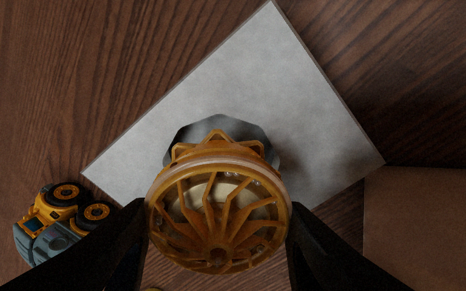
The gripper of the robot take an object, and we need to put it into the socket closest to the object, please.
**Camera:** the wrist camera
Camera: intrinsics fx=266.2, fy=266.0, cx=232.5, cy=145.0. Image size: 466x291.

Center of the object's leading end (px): (219, 184)
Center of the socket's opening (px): (221, 169)
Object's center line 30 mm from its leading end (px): (217, 239)
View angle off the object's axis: 35 degrees
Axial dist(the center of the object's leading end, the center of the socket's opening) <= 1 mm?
No
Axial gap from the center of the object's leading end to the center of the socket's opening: 7.9 mm
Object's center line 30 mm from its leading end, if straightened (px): (215, 235)
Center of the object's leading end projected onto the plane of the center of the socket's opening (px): (220, 174)
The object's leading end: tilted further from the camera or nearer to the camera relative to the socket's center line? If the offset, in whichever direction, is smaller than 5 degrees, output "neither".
neither
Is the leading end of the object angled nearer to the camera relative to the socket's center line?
Yes
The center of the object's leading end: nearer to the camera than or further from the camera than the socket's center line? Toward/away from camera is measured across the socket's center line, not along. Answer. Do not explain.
Further
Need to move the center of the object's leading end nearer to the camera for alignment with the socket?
Yes
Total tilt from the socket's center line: 3 degrees
